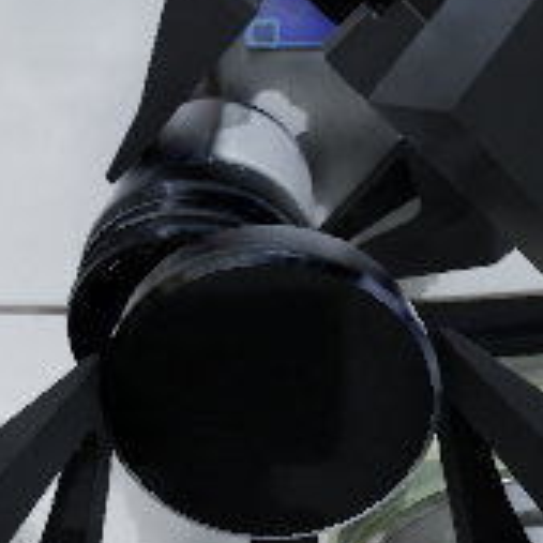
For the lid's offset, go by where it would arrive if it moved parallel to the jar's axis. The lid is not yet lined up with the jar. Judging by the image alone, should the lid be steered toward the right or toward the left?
Toward the left

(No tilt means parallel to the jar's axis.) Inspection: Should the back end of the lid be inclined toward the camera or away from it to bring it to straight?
The back end should be inclined 12° away from the camera.

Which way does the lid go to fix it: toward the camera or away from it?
Away from the camera, 5 mm.

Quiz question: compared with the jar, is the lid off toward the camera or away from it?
Toward it

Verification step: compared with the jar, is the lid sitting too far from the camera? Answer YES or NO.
NO
